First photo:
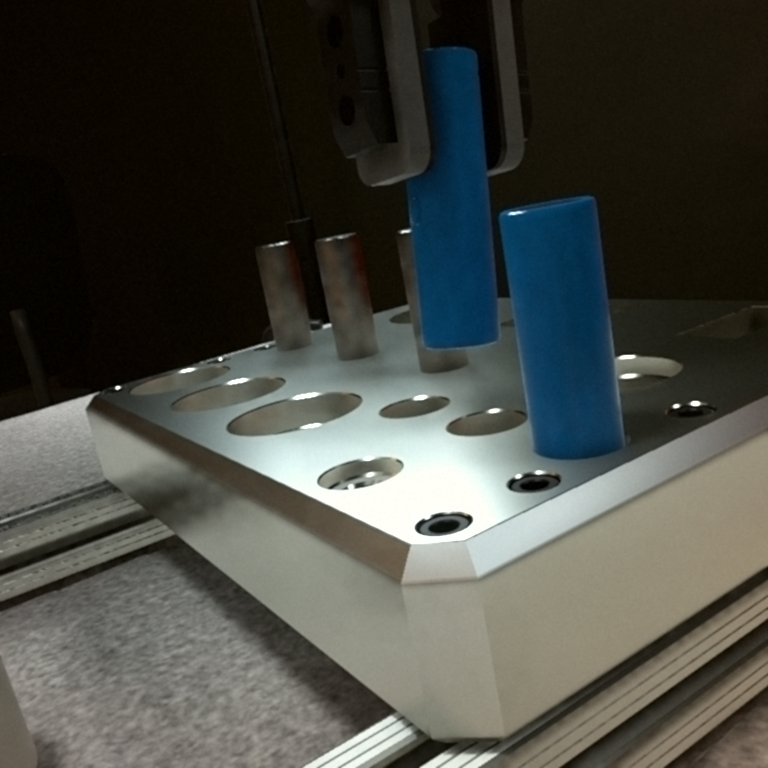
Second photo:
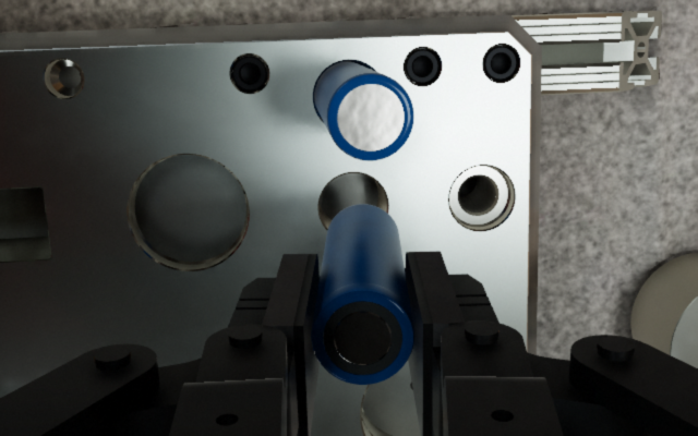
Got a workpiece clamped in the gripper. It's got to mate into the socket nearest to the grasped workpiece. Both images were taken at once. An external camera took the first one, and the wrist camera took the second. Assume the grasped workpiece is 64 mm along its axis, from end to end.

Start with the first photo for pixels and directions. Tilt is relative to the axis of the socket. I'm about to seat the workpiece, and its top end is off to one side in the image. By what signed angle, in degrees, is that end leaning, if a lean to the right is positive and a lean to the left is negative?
4°
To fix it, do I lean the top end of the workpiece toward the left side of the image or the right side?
Left side
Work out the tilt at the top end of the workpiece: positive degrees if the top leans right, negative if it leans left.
+4°
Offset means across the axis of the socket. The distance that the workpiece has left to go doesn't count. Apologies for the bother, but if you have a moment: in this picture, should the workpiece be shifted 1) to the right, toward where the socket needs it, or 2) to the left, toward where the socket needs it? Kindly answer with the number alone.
1
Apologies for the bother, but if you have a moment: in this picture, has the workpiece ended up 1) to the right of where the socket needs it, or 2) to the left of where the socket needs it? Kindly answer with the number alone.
2
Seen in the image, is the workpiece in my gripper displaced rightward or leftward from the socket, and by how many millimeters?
Leftward, 2.6 mm
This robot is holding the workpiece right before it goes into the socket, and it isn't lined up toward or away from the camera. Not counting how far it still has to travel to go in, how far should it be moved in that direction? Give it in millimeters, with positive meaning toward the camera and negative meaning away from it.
+2.9 mm
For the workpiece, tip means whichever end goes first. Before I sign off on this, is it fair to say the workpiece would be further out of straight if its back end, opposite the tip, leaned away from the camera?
Yes
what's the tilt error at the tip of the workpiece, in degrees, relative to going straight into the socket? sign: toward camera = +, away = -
+5°
